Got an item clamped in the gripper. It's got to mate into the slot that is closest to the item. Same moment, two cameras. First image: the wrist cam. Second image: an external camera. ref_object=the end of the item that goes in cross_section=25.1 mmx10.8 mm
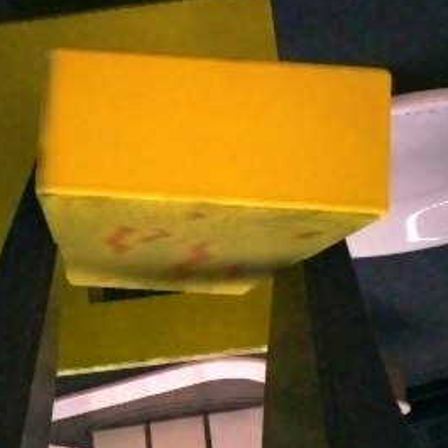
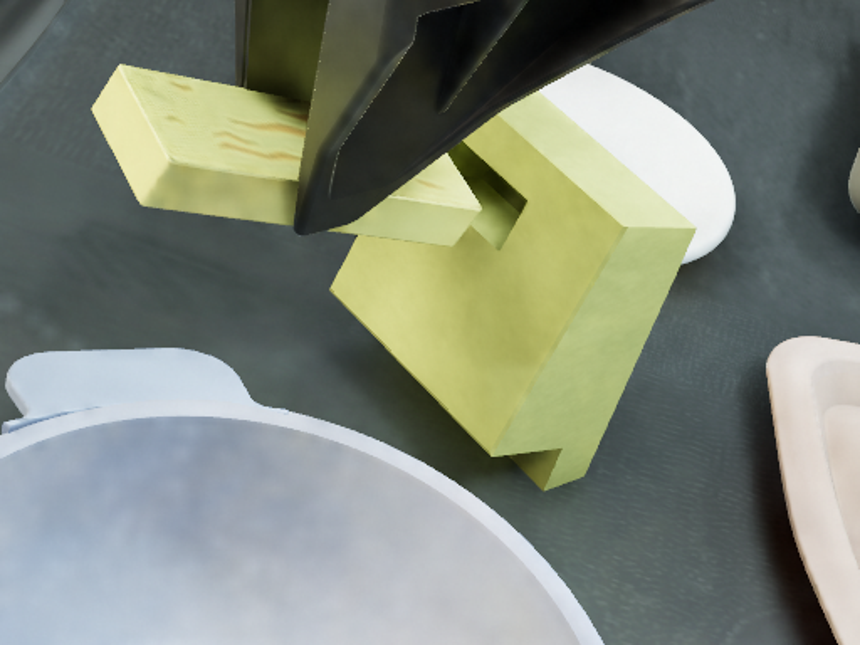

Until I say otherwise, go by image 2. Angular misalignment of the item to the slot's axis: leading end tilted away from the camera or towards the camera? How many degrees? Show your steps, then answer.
If it were straight, the item would be seen about 41° from end-on
It's seen about 46° from end-on
Its tail end leans 46 - 41 = 5° away from the camera, so its leading end points towards the camera
So: Towards, 5°
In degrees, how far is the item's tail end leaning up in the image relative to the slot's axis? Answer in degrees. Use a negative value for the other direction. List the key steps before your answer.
Leading end at x=441, y=185
50 mm back along its center line: x=245, y=153
If it were straight, that would be at x=260, y=178
The difference has a component of 25.4 px up in the image
At about 5.53 px/mm, that's 25.4 / 5.53 = 4.6 mm
Its tail end leans asin(4.6 / 50) = 5° that way, so its leading end points down in the image
So: 5
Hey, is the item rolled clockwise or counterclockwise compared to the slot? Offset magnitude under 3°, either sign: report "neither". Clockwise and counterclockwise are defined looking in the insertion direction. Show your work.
Across its leading end, its midline runs from x=426, y=204 to x=456, y=165
Matched to the slot, that would run from x=428, y=207 to x=454, y=162
So it's rolled about 10° clockwise
So: Clockwise
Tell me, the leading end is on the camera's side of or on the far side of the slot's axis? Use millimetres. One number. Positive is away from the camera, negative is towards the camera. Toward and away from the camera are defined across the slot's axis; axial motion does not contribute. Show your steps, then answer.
Leading end at x=441, y=185, slot at x=472, y=188
Gap along the axis ≈ 11.7 mm
Pushed straight in, it lands at x=478, y=186
Its miss has a component of 6.6 px towards the camera
Scale that way ≈ 3.75 px/mm
Offset = 6.6 / 3.75 = 1.8 mm
So: -1.8
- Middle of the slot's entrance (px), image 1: x=170, y=253
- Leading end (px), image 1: x=157, y=252
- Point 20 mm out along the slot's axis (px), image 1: x=161, y=234
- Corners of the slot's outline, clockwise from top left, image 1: x=80, y=224, x=251, y=202, x=261, y=283, x=88, y=304
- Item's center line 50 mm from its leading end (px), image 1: x=187, y=192
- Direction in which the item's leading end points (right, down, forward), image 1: [-0.05, 0.15, 0.99]
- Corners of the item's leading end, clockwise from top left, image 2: x=428, y=122, x=484, y=210, x=454, y=248, x=399, y=161
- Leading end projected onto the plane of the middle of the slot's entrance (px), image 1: x=163, y=262
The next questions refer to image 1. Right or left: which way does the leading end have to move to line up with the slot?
Right
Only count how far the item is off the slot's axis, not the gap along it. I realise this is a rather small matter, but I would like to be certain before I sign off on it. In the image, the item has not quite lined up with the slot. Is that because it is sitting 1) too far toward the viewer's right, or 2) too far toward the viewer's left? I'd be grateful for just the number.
2
